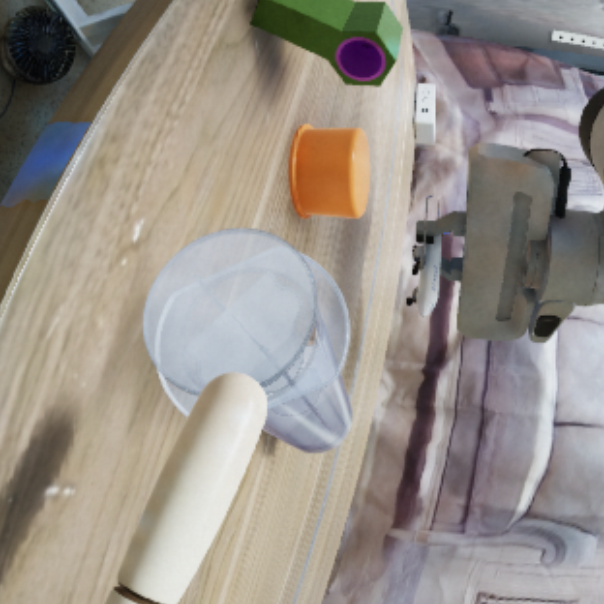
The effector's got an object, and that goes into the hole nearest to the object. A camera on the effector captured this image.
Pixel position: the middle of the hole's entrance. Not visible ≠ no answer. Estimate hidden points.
(360, 59)

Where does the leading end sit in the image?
(245, 377)

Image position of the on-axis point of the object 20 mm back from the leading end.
(211, 453)

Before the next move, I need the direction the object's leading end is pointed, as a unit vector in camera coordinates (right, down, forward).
[0.39, -0.79, 0.48]

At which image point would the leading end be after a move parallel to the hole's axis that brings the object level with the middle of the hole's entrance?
(362, 53)

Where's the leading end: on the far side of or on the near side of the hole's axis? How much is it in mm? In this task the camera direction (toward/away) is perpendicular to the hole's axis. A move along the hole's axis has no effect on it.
near side, 3.3 mm

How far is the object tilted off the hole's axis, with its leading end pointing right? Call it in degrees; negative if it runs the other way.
3

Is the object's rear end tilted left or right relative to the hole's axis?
left
